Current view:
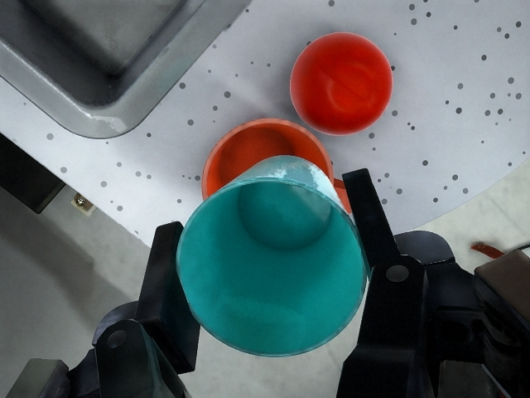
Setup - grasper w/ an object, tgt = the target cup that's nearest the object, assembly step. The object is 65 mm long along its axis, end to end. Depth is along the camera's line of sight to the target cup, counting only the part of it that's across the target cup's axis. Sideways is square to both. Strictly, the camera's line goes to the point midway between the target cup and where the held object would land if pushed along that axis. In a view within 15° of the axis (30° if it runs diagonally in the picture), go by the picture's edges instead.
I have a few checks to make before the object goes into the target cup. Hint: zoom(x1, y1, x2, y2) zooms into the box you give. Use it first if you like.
zoom(110, 70, 380, 340)
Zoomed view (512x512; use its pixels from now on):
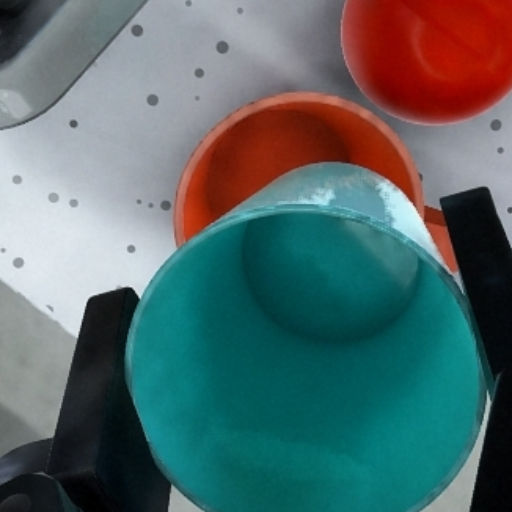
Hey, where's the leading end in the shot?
(332, 254)
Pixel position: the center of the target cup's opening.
(301, 219)
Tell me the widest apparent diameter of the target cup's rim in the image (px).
236 px
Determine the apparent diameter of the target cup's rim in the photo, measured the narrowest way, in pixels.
224 px
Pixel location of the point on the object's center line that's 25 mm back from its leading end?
(324, 292)
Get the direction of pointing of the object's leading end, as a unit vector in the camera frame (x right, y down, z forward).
[0.09, -0.25, 0.96]
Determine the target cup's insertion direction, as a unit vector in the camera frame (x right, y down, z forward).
[-0.14, -0.28, 0.95]
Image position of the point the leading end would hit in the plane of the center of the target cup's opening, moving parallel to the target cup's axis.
(304, 208)
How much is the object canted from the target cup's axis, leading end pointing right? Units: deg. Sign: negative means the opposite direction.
+11
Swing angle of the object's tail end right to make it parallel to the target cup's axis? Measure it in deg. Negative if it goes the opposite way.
+11
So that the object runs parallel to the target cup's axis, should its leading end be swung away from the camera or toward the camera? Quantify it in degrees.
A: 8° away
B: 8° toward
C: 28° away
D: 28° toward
B
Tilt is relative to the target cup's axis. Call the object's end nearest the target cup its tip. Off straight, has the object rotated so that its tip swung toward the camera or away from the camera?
Away from the camera
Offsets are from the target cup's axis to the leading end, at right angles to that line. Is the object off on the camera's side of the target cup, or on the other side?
the camera's side
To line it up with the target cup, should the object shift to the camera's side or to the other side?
the other side
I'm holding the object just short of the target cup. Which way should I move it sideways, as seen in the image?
Left.
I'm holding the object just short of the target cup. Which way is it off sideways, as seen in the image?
Right.
